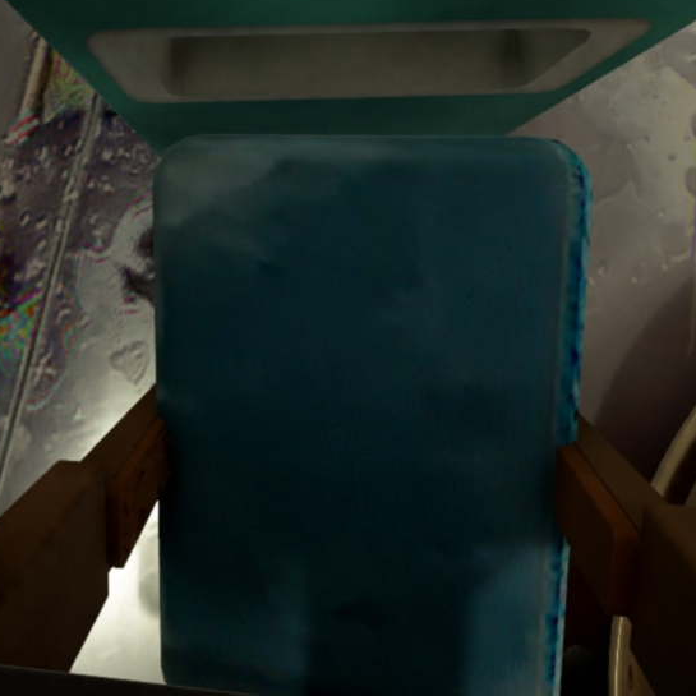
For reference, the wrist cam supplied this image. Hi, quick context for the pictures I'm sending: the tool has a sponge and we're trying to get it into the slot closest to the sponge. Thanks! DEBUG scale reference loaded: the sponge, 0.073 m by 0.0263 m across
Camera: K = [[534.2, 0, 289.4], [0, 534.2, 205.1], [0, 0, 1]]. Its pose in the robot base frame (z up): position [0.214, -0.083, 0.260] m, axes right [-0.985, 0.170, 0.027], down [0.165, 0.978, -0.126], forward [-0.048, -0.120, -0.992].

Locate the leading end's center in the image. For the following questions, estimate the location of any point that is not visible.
(362,136)

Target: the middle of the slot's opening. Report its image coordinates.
(359,67)

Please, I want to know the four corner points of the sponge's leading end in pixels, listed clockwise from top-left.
(170,133), (573,135), (523,138), (207,137)

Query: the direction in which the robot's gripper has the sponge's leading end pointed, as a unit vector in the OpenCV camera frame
[0.01, -0.99, -0.10]

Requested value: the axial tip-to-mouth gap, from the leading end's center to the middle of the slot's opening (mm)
13.4 mm

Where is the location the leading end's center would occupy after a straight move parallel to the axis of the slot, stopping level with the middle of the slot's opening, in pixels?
(358,66)

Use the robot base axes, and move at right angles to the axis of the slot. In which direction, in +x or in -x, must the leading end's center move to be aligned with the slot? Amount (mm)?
-x, 0.2 mm

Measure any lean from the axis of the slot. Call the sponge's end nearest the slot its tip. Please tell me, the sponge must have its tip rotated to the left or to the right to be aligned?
To the left.

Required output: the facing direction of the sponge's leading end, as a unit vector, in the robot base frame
[-0.17, -0.96, 0.23]

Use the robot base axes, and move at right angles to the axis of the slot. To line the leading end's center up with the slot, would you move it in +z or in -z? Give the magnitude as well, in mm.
-z, 0.4 mm

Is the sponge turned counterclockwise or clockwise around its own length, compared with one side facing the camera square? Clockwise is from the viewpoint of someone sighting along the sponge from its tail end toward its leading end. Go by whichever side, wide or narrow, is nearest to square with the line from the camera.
Clockwise

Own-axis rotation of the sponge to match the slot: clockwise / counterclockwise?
Clockwise

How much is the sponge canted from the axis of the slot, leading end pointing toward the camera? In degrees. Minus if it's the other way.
13

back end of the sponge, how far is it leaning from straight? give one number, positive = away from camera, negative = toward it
+13°
